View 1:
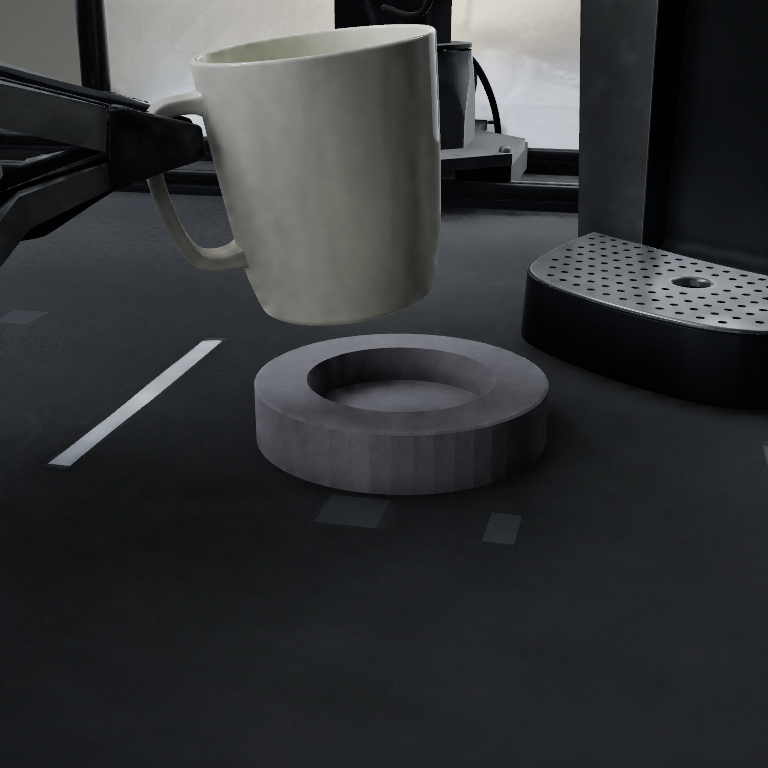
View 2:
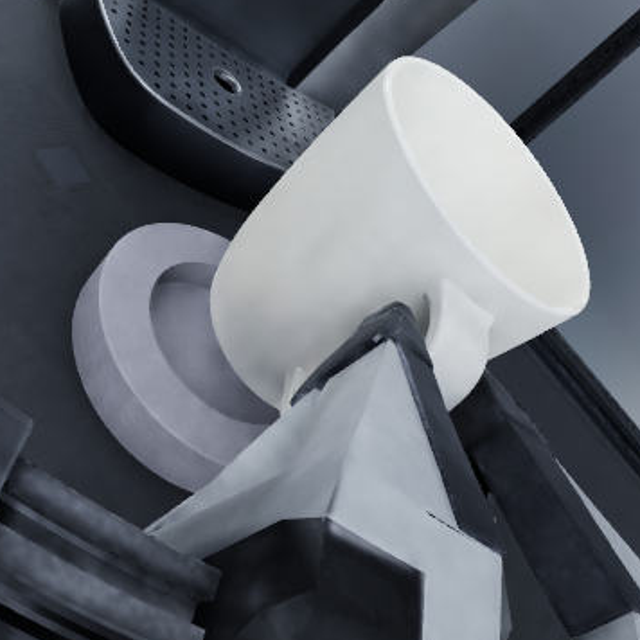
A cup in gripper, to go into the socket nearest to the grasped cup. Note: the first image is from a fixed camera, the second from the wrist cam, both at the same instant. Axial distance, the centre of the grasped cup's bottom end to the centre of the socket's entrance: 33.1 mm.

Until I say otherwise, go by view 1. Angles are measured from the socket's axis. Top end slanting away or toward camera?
toward
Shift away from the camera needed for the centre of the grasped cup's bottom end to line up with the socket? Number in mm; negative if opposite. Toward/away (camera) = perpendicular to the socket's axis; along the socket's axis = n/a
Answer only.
9.0
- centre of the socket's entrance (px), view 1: (401, 377)
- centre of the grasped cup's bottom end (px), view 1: (347, 297)
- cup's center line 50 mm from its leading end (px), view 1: (328, 156)
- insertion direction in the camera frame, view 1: [0.00, 0.94, 0.35]
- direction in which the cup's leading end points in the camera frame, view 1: [0.12, 0.91, 0.39]
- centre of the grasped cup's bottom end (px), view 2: (286, 333)
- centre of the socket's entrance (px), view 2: (231, 339)
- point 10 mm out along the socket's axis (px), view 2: (247, 324)
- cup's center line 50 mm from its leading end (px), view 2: (396, 252)
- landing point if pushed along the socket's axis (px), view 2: (228, 384)
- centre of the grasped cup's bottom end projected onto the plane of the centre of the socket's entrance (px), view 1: (348, 385)
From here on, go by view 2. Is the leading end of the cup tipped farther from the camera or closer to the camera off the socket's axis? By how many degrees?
farther, 7 degrees
